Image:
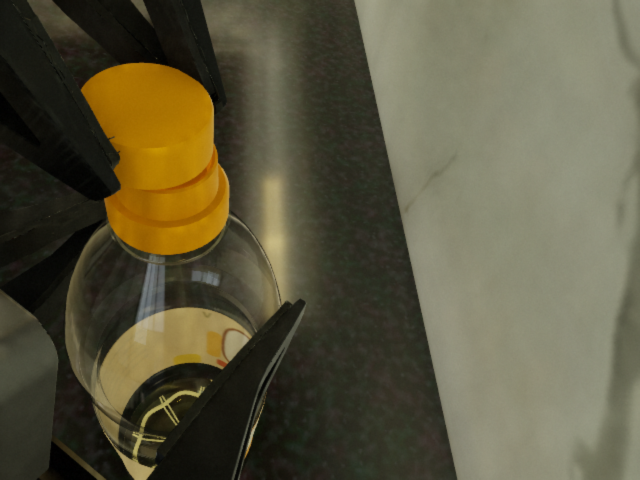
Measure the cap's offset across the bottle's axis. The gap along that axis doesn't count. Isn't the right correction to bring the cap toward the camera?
Yes

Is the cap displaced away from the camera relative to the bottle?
Yes

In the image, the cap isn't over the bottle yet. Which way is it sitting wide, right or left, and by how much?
Left, 3 mm

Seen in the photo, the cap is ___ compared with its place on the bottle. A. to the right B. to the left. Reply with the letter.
B

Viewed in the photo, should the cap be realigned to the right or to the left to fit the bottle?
Right
